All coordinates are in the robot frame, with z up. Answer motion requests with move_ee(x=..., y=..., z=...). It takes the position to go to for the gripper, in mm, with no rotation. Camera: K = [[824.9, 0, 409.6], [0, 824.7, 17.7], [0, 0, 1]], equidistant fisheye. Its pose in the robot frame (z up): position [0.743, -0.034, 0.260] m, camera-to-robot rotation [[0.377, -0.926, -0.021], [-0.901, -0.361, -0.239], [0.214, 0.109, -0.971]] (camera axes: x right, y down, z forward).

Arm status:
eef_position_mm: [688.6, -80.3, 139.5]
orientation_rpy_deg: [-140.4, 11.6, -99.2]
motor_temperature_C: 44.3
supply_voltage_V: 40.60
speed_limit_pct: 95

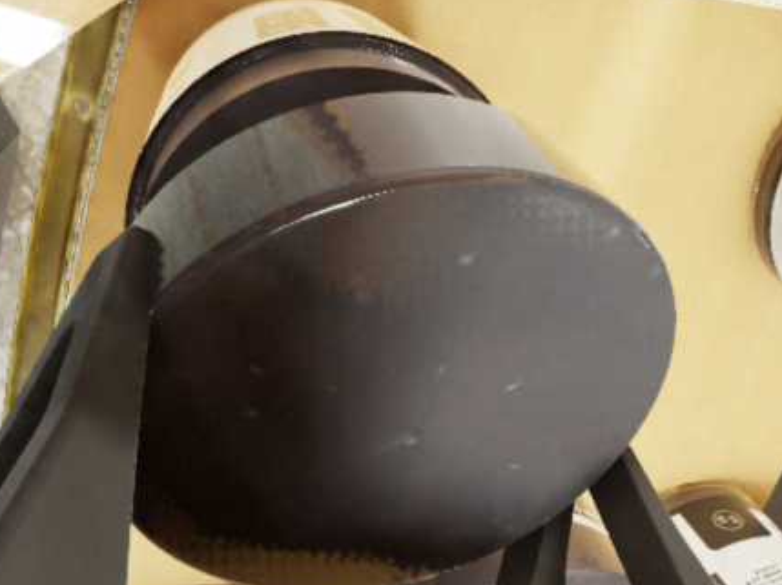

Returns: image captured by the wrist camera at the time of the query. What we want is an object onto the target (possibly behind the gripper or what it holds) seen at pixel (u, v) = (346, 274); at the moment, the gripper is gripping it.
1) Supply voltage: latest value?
40.60 V
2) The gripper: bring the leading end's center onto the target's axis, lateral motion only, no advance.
move_ee(x=689.5, y=-79.4, z=139.5)
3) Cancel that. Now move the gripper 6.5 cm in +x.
move_ee(x=753.6, y=-80.3, z=139.5)
